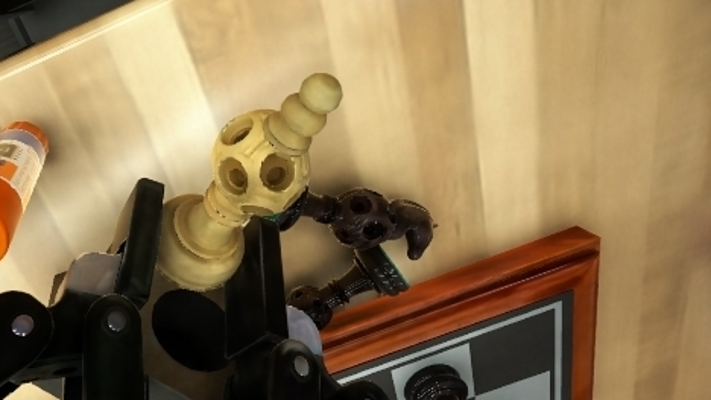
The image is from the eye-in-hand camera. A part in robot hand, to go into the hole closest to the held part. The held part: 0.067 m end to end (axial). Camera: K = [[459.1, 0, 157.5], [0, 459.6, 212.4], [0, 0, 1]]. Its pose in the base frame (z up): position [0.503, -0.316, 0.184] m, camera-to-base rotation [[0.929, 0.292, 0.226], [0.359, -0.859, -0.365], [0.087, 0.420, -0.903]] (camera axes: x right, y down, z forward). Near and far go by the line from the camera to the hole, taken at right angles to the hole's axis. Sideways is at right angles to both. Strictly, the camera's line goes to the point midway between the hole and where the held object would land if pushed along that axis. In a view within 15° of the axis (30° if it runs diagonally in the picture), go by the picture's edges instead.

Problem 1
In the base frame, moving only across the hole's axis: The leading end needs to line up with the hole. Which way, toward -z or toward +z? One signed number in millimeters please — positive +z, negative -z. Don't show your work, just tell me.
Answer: 6.3

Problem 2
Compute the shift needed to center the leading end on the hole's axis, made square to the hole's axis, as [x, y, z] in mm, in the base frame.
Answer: [13.7, -1.8, 6.3]

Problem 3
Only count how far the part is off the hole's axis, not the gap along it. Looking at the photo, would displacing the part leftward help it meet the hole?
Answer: No

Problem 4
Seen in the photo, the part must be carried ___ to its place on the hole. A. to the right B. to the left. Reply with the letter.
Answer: A

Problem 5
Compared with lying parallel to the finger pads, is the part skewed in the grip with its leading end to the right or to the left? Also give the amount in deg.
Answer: right, 3.6°

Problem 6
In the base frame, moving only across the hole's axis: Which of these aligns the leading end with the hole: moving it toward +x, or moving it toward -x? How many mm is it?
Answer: +x, 13.7 mm

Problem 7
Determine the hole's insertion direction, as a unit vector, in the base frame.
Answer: [0.00, -0.96, -0.28]

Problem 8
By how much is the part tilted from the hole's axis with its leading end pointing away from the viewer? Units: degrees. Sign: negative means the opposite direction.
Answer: 16.6

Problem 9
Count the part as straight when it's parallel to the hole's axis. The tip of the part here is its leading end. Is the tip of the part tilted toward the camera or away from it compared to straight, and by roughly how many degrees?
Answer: Away from the camera, 16.6°

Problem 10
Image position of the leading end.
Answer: (191, 245)

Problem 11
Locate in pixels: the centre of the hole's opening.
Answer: (194, 327)

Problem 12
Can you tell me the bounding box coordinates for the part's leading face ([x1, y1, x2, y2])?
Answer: [143, 202, 236, 293]

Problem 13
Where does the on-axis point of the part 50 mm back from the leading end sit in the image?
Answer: (277, 138)

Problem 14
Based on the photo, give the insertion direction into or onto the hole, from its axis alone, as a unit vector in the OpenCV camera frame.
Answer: [-0.37, 0.71, 0.60]

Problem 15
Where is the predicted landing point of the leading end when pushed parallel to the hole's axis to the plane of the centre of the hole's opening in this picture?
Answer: (156, 301)

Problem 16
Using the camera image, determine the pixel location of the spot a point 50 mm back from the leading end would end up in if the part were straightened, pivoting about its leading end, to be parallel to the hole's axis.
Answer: (280, 101)
